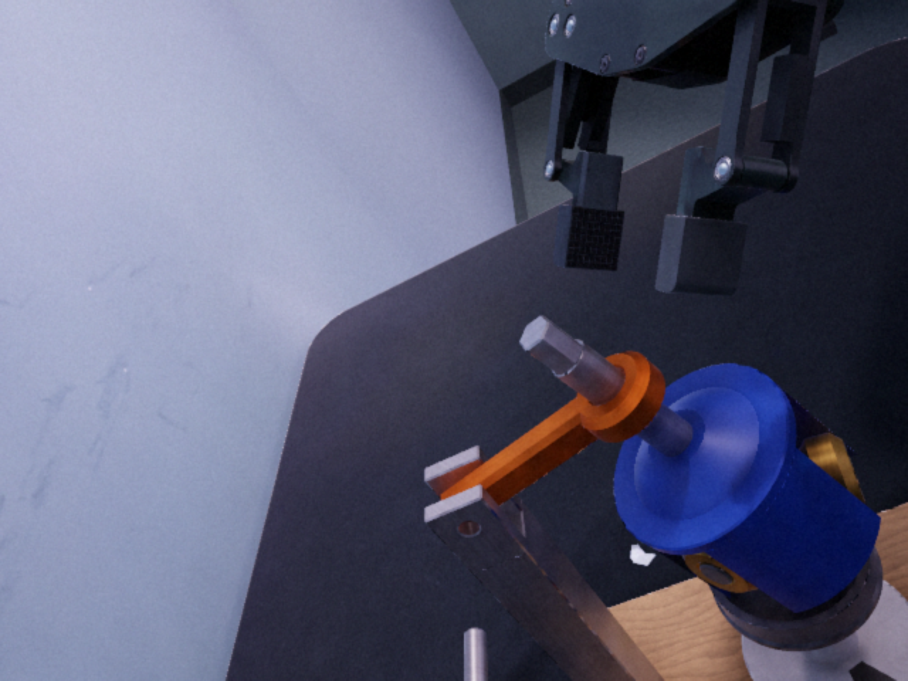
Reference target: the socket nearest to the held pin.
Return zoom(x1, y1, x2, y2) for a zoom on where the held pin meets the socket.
zoom(340, 421, 600, 681)
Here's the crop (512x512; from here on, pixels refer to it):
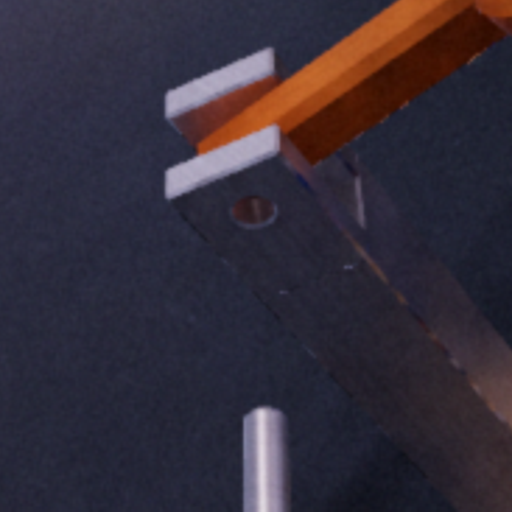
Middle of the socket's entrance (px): (253, 211)
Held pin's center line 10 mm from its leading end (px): (266, 487)
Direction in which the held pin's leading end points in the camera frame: [0.01, -0.67, 0.74]
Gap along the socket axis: 35.1 mm
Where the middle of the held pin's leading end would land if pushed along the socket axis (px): (256, 208)
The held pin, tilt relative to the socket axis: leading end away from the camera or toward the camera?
Toward
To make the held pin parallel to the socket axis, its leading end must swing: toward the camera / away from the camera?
Away
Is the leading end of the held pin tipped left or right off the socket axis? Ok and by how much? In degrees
2 deg right
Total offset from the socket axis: 0.8 mm
